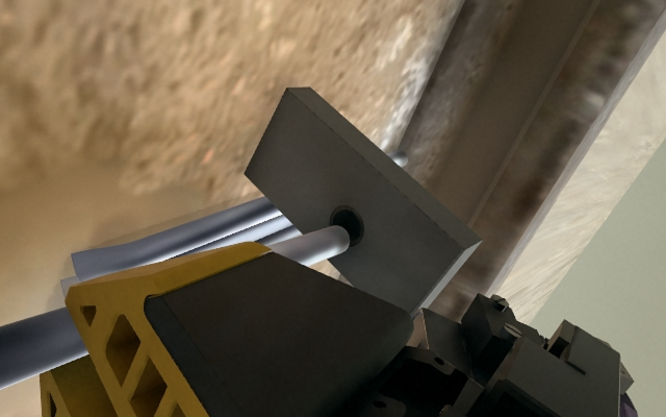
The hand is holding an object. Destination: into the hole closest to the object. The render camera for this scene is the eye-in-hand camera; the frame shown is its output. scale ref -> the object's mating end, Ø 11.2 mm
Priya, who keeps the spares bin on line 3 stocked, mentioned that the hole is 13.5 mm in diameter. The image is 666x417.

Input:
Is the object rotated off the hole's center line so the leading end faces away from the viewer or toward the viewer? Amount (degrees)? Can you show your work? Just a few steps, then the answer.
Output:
If it were straight, the object would be seen about 38° from end-on
It's seen about 29° from end-on
Its tail end leans 38 - 29 = 9° toward the viewer, so its leading end points away from the viewer
So: 9 degrees away

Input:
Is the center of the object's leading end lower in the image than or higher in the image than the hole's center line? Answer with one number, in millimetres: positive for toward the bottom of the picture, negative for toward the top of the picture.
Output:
3.6

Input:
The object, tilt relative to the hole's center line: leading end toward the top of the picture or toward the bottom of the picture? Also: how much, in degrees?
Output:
1 degree down

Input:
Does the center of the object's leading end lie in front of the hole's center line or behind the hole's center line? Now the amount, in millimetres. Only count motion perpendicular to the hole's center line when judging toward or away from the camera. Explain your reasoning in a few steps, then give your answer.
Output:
Leading end at (337, 239), hole at (346, 226)
Gap along the axis ≈ 1.0 mm
Pushed straight in, it lands at (338, 238)
Its miss has a component of 11.8 px away from the viewer
Scale that way ≈ 1.99 px/mm
Offset = 11.8 / 1.99 = 5.9 mm
So: 5.9 mm behind

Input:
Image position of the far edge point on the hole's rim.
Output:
(333, 231)

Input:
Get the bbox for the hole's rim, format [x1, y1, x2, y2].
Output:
[332, 209, 360, 242]

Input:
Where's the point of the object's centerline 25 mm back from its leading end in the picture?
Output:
(305, 250)

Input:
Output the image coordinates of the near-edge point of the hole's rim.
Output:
(359, 221)

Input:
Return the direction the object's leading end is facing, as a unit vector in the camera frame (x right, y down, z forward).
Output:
[0.46, -0.11, 0.88]
